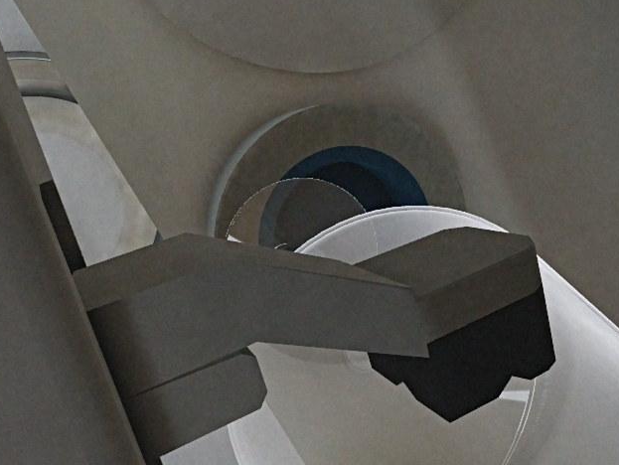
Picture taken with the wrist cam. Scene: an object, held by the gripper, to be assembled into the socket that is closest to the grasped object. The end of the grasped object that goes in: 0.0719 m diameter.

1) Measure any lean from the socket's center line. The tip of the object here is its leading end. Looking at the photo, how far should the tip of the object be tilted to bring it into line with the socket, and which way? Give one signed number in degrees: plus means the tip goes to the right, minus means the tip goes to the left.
-4°

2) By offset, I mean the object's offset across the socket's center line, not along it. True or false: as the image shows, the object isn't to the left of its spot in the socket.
False

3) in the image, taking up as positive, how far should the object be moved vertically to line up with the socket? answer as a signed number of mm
+6.7 mm

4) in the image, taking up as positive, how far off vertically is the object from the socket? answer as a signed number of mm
-6.7 mm
